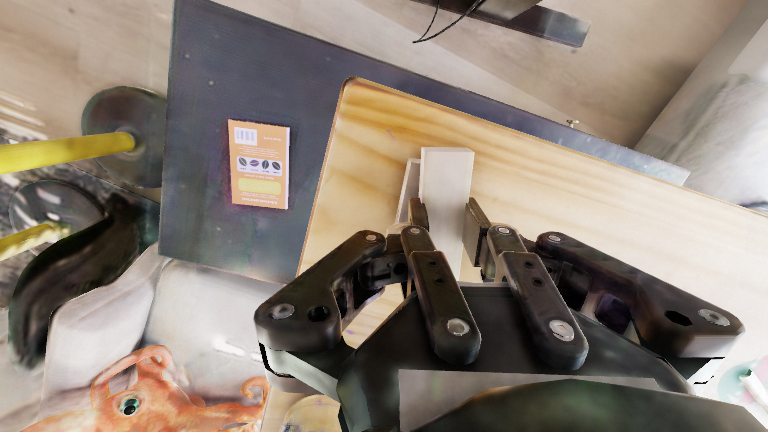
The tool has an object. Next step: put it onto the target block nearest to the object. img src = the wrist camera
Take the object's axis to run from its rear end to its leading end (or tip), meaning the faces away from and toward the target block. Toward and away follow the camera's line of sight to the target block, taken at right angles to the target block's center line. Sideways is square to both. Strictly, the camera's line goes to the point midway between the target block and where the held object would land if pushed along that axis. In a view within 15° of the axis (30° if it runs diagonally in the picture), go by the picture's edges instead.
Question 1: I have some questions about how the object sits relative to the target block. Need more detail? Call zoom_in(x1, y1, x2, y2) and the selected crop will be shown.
zoom_in(320, 90, 560, 330)
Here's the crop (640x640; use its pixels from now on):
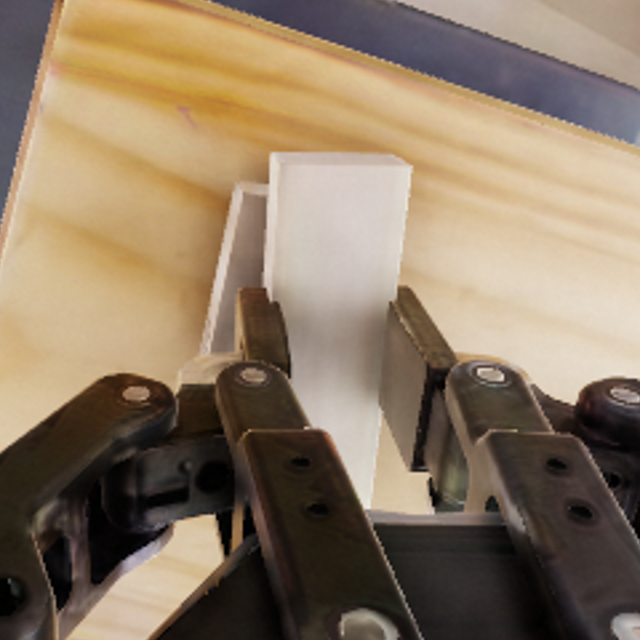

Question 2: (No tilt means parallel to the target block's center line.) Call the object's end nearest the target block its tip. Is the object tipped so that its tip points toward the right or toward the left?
Its tip points toward the right.

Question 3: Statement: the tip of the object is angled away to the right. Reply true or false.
true

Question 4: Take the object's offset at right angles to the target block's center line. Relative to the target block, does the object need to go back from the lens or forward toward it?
Back from the lens, 4.2 mm.

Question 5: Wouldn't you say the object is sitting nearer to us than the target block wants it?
Yes

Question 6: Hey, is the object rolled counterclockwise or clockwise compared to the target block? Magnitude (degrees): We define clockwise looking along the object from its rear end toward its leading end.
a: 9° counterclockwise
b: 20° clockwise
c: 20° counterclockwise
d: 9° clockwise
a
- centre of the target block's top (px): (261, 367)
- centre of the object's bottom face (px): (316, 327)
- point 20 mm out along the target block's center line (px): (274, 407)
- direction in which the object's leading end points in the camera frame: [0.01, -0.36, 0.93]
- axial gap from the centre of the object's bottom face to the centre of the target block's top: 1.2 mm
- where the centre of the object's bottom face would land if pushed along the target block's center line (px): (315, 325)
